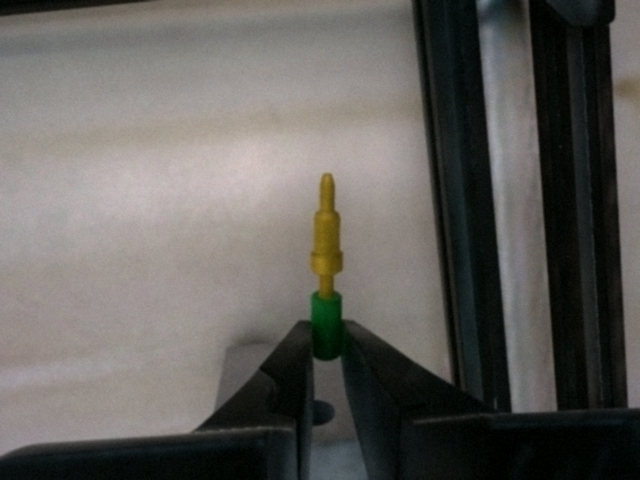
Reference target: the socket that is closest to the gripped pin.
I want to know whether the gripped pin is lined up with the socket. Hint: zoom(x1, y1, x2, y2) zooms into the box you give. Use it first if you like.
zoom(190, 210, 420, 440)
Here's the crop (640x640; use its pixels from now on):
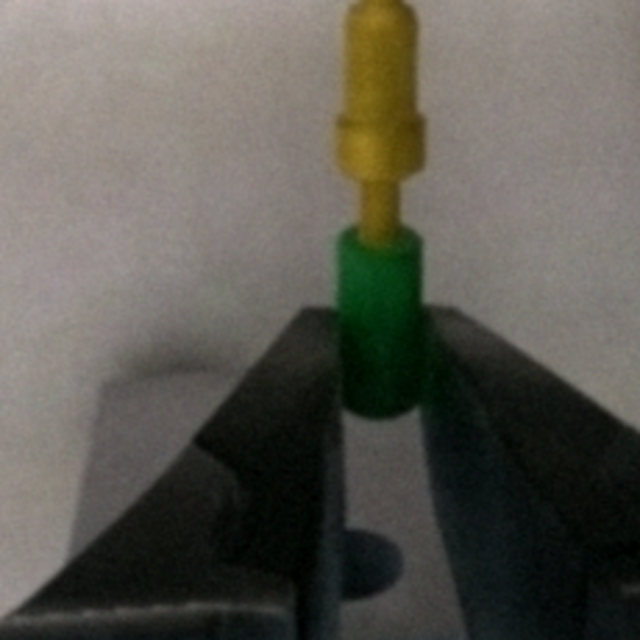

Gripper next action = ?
Swing the gripped pin's back end 12° away from the camera, pivoting on its leading end. Move the gripped pin 4.2 mm left and 3.3 mm towards the camera. Then push it straight in.
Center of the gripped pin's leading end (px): (378, 397)
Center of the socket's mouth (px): (343, 562)
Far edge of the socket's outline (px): (344, 528)
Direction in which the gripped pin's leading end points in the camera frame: [0.00, 0.96, 0.29]

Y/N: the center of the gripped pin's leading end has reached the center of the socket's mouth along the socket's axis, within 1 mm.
No
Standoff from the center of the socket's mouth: 17.6 mm
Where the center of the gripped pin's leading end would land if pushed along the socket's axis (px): (380, 545)
